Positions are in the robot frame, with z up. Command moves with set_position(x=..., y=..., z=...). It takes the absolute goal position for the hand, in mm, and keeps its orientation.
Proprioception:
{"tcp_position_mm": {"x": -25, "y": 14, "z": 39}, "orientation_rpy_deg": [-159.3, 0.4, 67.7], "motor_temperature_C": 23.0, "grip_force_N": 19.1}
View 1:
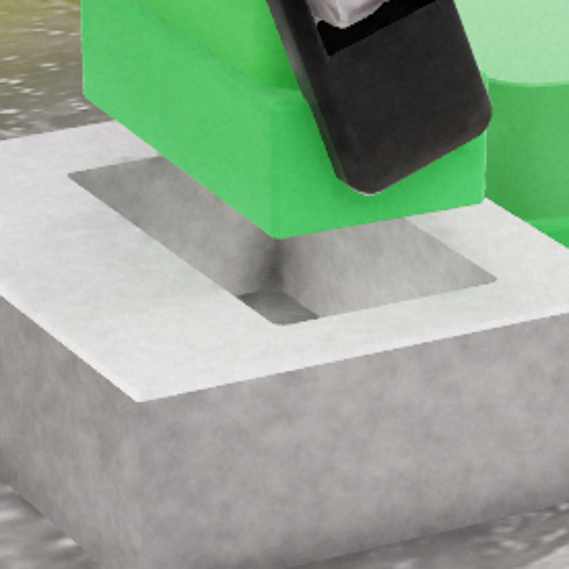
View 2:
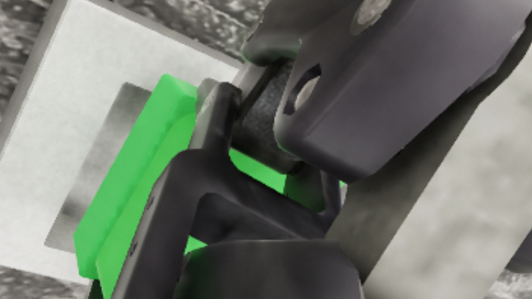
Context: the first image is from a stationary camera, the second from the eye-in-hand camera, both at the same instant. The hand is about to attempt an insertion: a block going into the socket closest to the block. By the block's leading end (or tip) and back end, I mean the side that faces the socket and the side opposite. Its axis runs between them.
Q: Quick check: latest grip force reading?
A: 19.1 N

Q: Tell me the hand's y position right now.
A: 14 mm

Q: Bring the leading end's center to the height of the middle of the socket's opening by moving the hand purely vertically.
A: set_position(x=-25, y=14, z=32)
